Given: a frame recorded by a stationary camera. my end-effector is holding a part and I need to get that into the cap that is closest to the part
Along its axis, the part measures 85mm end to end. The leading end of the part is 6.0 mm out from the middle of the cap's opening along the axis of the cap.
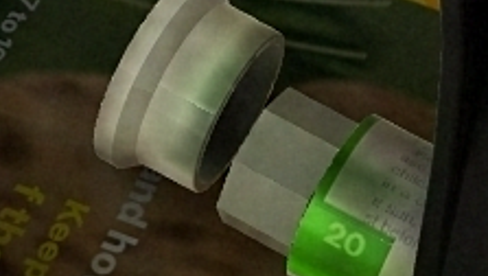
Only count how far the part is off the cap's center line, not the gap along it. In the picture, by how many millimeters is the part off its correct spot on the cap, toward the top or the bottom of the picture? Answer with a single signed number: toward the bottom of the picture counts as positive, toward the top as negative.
+4.6 mm

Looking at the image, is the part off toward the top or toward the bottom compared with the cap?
It's off toward the bottom of the image.

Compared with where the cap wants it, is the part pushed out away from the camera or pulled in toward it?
Pulled in

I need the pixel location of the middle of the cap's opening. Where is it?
(240, 113)

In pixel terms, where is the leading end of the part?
(255, 154)

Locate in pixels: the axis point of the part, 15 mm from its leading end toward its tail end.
(337, 198)

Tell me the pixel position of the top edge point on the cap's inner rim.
(278, 43)

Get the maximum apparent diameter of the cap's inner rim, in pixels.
158 px

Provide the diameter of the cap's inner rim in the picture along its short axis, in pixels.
34 px

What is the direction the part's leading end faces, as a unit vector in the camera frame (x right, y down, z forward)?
[-0.88, -0.45, 0.18]

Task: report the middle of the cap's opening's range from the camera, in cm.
32.2 cm

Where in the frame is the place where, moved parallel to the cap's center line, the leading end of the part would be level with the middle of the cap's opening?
(222, 136)

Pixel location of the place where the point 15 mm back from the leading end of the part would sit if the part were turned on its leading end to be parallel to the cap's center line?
(337, 198)

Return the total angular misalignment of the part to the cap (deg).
1.0°
